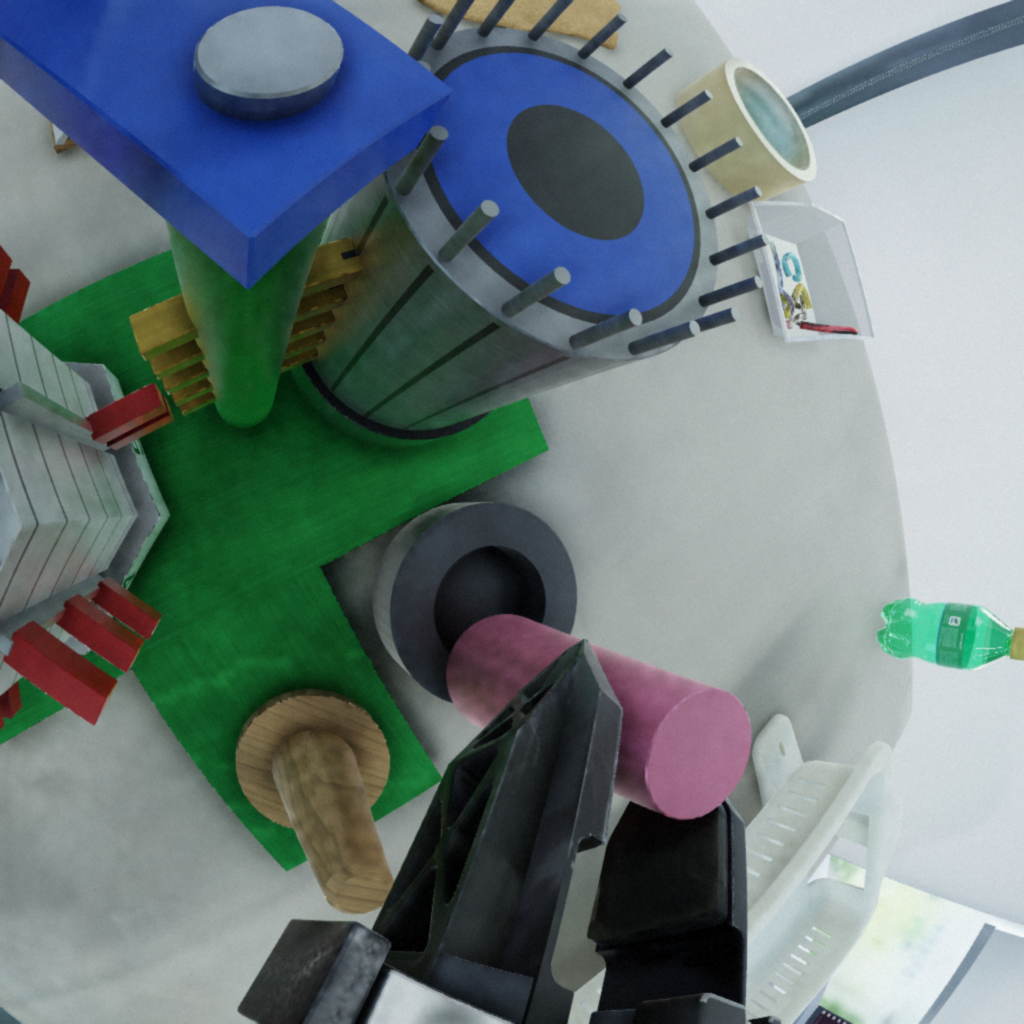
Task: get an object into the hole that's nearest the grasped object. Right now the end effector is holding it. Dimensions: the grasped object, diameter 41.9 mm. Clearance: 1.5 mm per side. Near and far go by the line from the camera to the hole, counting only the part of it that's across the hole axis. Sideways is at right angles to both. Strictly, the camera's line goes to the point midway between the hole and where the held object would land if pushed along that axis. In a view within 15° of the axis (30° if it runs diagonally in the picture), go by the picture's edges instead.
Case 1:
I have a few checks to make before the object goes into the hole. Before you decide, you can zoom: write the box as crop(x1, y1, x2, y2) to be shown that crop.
crop(470, 504, 990, 1024)
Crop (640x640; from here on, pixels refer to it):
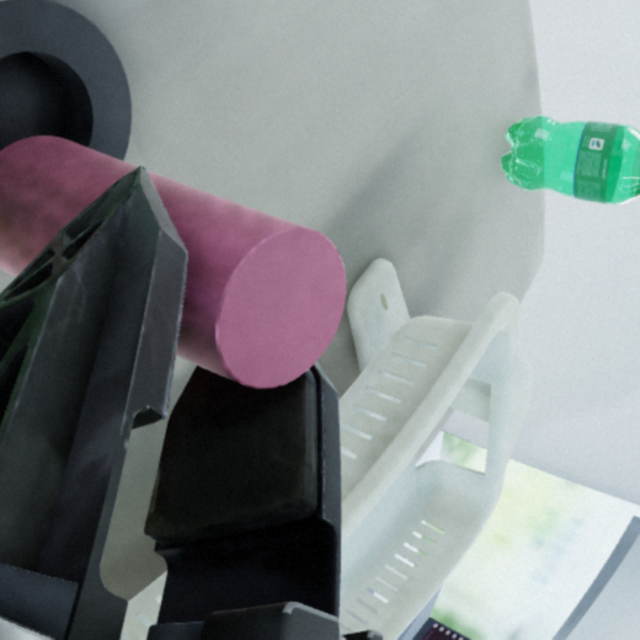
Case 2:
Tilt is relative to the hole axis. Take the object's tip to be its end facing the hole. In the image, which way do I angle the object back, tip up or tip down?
Tip up
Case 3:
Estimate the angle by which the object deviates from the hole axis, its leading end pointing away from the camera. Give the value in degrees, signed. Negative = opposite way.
12
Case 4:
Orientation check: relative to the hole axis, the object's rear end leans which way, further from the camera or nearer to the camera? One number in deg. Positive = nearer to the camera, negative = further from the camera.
12
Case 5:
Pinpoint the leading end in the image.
(43, 208)
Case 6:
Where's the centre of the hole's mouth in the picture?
(27, 128)
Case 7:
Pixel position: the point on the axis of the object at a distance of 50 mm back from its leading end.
(120, 243)
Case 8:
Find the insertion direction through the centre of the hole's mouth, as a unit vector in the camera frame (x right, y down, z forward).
[-0.48, -0.01, 0.88]
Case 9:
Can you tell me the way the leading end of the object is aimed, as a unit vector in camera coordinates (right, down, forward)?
[-0.34, 0.14, 0.93]
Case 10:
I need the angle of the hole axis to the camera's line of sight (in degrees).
29 degrees
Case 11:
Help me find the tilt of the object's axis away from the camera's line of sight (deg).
21 degrees
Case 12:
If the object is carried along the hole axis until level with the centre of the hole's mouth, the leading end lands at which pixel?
(26, 198)
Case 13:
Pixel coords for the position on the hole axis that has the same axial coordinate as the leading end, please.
(45, 134)
